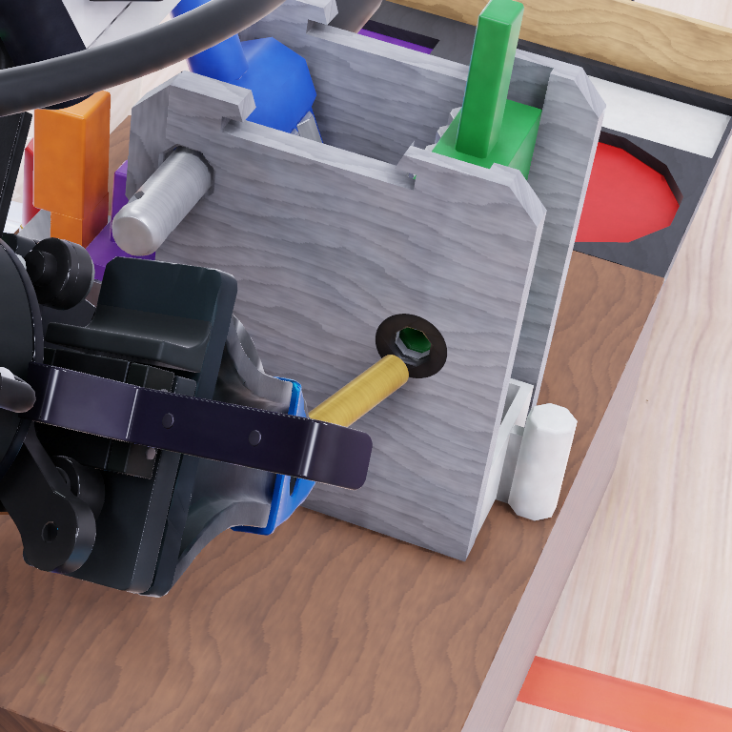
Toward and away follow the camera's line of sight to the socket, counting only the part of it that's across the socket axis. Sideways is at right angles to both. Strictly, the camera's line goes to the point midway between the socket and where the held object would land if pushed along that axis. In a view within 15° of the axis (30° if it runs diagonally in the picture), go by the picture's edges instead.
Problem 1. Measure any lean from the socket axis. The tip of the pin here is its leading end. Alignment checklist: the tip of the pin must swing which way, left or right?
left
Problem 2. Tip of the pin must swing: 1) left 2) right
1
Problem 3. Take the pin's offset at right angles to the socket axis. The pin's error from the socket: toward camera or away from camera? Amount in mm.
Away from camera, 3.8 mm.
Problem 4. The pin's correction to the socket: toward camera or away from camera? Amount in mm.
Toward camera, 3.8 mm.
